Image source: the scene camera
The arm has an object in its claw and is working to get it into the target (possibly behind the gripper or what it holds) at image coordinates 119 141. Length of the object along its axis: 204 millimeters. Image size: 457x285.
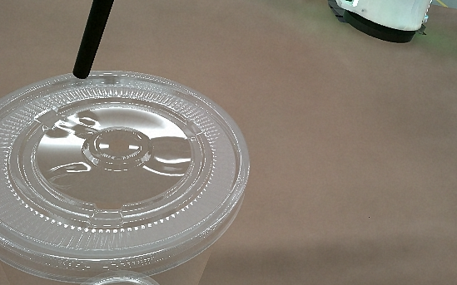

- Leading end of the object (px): (80, 73)
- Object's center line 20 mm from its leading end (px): (91, 37)
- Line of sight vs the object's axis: 41 degrees
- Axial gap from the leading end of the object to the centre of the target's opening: 13 mm
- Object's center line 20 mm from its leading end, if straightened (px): (78, 25)
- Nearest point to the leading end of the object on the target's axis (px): (119, 113)
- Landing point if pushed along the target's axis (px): (82, 100)
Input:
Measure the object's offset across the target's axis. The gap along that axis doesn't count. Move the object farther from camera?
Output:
No
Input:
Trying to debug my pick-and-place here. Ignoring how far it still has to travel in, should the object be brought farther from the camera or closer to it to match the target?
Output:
Closer
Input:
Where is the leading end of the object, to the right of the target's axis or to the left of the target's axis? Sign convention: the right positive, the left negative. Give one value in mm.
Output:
-13
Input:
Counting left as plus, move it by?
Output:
-13 mm
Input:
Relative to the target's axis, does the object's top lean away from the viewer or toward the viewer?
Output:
Toward
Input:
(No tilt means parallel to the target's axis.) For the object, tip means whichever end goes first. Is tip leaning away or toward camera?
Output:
away
